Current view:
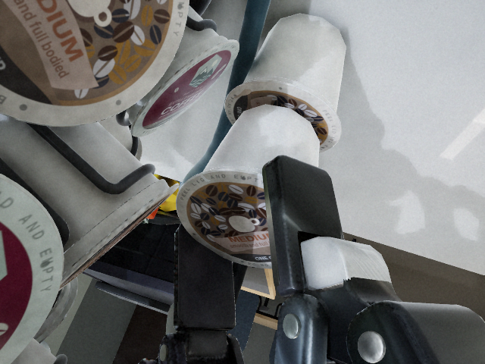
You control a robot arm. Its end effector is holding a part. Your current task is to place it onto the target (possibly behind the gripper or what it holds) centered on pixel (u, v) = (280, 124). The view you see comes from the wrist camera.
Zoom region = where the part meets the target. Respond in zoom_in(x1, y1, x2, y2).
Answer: zoom_in(180, 50, 420, 290)
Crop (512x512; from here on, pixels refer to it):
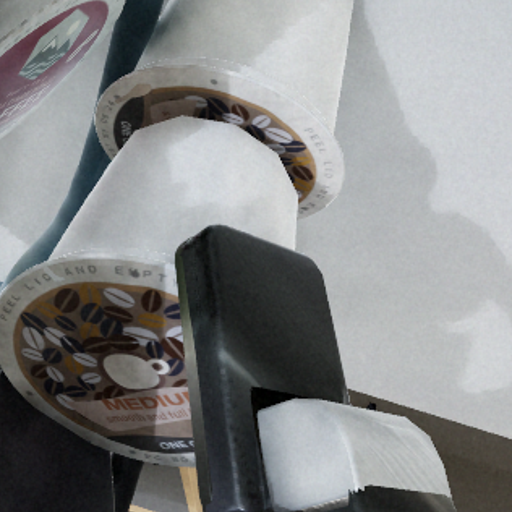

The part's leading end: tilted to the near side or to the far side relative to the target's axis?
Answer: Far side

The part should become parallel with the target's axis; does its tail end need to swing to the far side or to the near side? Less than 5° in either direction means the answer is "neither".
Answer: Far side

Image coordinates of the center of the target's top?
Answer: x=213, y=160

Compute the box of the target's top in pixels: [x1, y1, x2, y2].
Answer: [93, 72, 341, 228]

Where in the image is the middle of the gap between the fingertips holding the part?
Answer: x=136, y=312

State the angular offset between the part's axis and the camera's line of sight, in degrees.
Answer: 41°

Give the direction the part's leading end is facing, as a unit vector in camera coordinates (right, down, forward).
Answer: [0.26, -0.70, 0.67]

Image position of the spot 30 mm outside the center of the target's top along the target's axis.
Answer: x=169, y=292

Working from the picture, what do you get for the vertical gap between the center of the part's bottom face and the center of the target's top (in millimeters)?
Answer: 8 mm

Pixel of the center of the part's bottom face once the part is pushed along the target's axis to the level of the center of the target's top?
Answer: x=213, y=160
